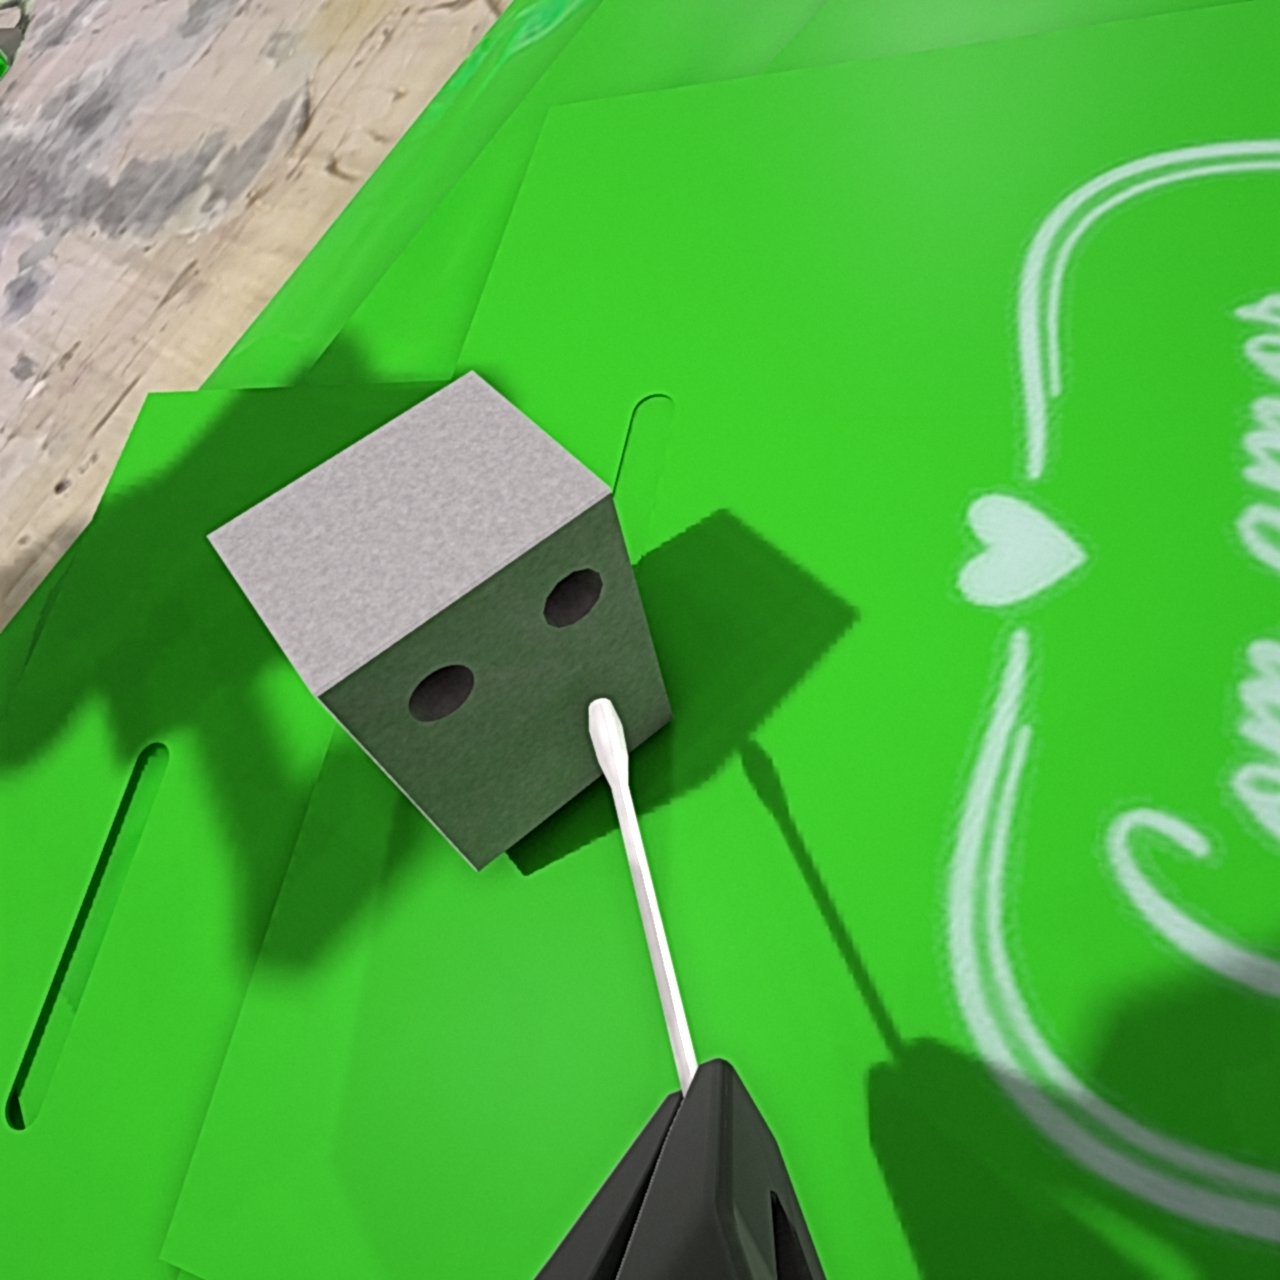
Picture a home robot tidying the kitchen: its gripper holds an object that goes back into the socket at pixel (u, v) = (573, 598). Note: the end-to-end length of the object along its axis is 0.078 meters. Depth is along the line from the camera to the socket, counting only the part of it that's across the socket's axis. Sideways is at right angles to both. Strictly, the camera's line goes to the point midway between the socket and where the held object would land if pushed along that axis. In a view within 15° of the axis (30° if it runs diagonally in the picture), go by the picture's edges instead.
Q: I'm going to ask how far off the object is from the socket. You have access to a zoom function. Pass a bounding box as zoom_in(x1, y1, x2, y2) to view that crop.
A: zoom_in(470, 480, 930, 940)
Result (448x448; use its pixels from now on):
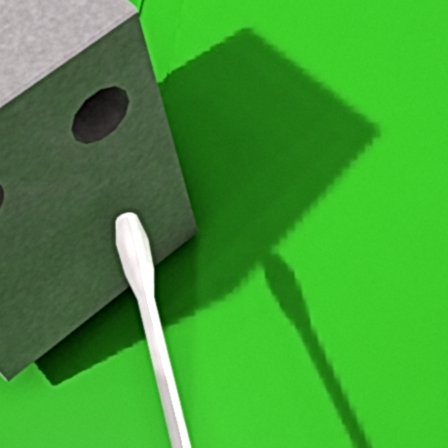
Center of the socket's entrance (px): (100, 115)
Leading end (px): (125, 213)
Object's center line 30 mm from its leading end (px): (167, 388)
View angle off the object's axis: 55 degrees
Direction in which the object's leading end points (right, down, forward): [-0.22, -0.75, 0.62]
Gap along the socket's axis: 6.2 mm
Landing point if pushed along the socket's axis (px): (102, 189)
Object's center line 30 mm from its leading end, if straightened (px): (251, 348)
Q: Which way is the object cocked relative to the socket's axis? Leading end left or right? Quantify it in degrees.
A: Right, 23 degrees
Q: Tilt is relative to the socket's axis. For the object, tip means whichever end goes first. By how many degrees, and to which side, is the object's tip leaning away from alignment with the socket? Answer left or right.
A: 23 degrees, right
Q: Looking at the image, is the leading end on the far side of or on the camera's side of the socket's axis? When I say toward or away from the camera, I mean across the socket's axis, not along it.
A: Far side
